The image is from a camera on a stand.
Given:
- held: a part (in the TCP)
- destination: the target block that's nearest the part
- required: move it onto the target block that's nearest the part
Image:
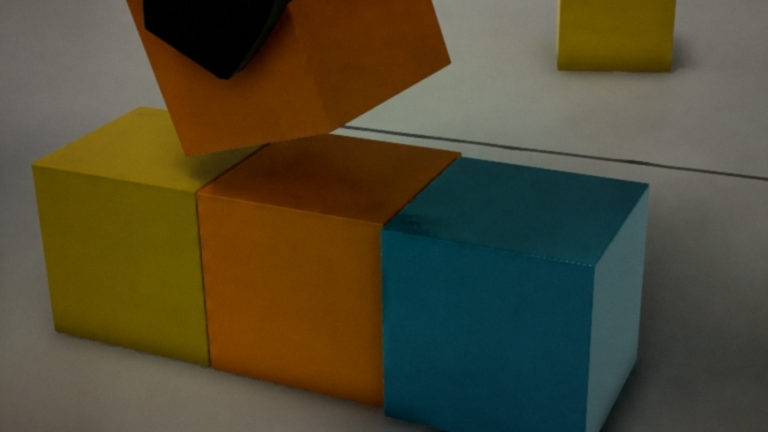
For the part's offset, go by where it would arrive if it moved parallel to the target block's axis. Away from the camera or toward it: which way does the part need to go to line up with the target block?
toward
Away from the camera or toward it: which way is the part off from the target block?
away
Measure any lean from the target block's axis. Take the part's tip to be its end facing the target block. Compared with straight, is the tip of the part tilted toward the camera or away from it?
The tip is tilted 9° toward the camera.
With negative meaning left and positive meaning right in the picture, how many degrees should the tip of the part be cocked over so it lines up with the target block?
-17°
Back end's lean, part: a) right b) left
b
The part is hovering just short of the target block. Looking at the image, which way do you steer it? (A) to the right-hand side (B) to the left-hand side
A
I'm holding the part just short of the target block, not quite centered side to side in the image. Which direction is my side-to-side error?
Leftward.
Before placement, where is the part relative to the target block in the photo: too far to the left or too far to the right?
It's too far to the left.
